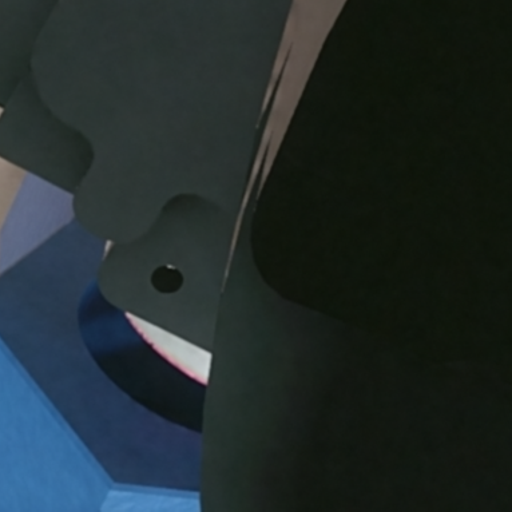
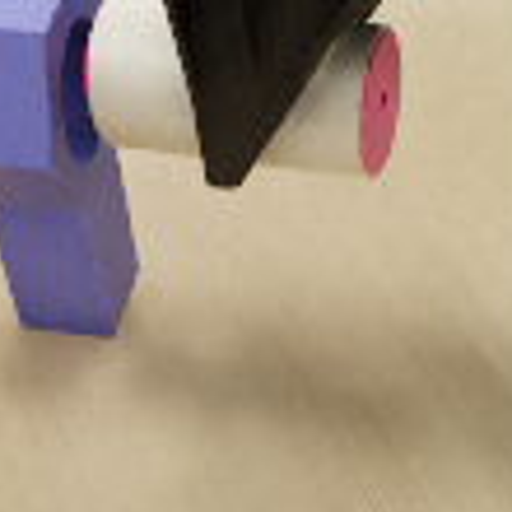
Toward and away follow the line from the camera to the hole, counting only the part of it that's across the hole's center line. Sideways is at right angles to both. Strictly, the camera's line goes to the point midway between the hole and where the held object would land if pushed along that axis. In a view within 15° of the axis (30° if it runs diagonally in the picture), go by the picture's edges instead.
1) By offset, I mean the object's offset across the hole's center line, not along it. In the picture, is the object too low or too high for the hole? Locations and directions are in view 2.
It's too high in the picture.
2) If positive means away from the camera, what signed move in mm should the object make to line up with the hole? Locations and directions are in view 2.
+1.3 mm
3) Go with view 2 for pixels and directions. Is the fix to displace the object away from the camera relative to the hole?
Yes
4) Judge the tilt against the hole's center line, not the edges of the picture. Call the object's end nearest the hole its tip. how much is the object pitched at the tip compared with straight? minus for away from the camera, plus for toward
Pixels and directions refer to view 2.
-6°
